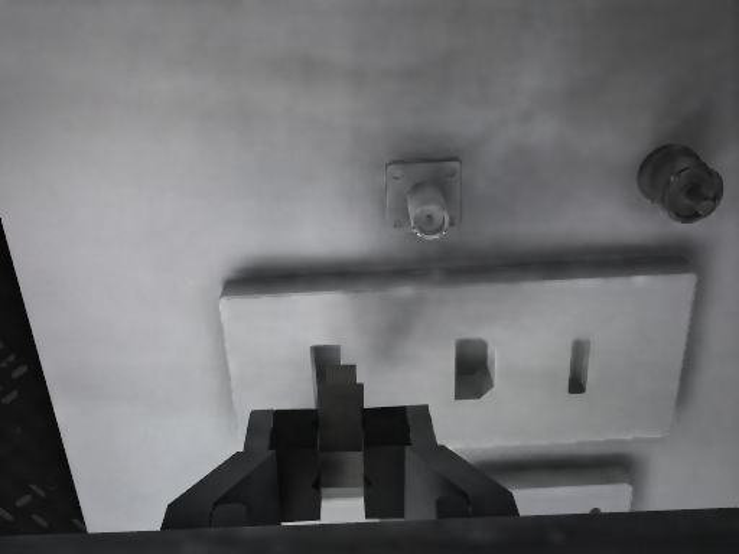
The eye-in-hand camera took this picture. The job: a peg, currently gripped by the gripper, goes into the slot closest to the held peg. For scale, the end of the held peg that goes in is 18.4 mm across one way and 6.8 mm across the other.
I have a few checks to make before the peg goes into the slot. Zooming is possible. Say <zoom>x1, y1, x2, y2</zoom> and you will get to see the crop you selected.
<zoom>200, 270, 420, 490</zoom>
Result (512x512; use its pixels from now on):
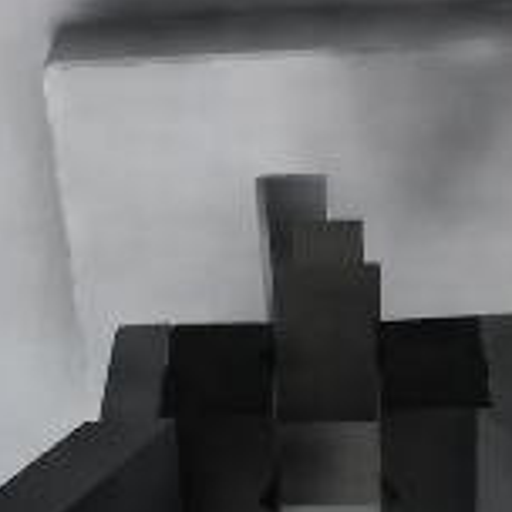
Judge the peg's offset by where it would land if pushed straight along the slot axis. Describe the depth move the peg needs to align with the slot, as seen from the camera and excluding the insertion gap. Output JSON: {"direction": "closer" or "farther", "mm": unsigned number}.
{"direction": "farther", "mm": 3.5}
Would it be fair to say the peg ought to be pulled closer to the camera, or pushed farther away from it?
pushed
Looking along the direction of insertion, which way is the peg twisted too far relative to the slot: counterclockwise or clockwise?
clockwise
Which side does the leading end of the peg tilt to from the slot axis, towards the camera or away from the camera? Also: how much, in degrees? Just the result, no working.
Towards, 1°
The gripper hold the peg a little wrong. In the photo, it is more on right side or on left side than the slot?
Right side
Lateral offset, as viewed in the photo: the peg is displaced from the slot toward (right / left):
Right
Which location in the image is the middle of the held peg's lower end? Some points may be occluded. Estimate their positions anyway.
[330, 294]
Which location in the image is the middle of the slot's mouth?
[296, 250]
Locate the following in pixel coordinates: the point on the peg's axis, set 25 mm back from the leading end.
[328, 460]
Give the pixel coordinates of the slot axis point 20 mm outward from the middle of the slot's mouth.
[291, 363]
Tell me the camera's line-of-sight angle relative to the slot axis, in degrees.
34°
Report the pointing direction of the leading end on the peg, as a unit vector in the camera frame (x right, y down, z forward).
[-0.03, -0.46, 0.89]
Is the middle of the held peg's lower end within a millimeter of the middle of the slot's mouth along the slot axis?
No
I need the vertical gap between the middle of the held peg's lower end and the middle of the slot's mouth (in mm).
13.0 mm
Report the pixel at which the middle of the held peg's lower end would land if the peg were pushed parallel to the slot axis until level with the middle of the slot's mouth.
[330, 224]
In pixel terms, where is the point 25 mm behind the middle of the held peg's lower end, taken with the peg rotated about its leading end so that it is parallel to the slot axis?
[329, 457]
